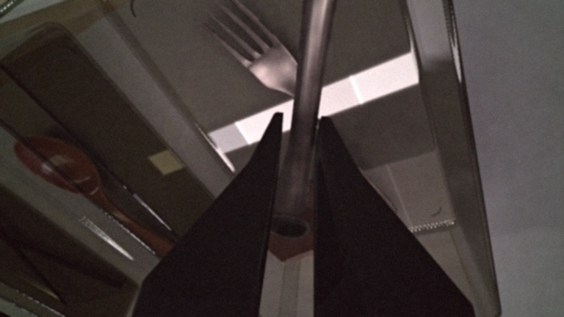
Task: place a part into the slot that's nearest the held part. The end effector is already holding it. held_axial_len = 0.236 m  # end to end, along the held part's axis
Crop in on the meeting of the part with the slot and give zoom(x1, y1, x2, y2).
zoom(210, 120, 370, 280)
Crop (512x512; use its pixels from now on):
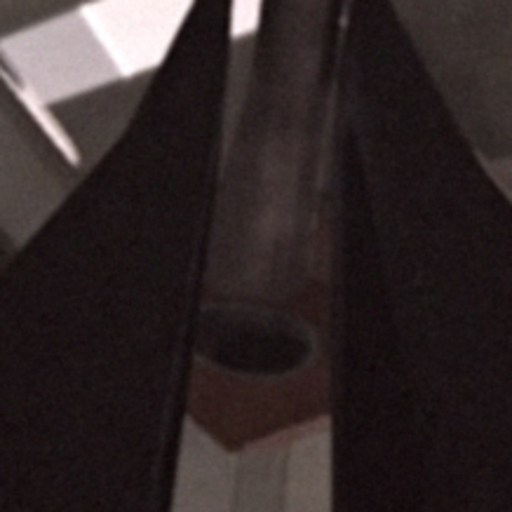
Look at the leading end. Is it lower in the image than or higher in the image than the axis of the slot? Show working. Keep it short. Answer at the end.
Leading end at (248, 297), slot at (246, 340)
Gap along the axis ≈ 5.3 mm
Pushed straight in, it lands at (251, 302)
Its miss has a component of 38.2 px toward the top of the picture
Scale that way ≈ 6.01 px/mm
Offset = 38.2 / 6.01 = 6.4 mm
So: Higher
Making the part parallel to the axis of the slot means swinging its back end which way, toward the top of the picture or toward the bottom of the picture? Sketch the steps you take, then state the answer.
Leading end at (248, 297)
50 mm back along its center line: (274, 93)
If it were straight, that would be at (197, 233)
The difference has a component of 147.7 px toward the top of the picture
At about 7.85 px/mm, that's 147.7 / 7.85 = 18.8 mm
Its back end leans asin(18.8 / 50) = 22° that way, so its leading end points toward the bottom of the picture
So: Down
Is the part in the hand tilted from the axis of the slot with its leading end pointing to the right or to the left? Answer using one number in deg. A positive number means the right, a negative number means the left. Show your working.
Leading end at (248, 297)
50 mm back along its center line: (274, 93)
If it were straight, that would be at (197, 233)
The difference has a component of 72.7 px to the right
At about 8.1 px/mm, that's 72.7 / 8.1 = 9.0 mm
Its back end leans asin(9.0 / 50) = 10° that way, so its leading end points to the left
So: -10
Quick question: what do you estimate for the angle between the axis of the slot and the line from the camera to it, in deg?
9°
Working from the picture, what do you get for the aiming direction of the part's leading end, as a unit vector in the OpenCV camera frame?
[-0.05, 0.65, 0.76]
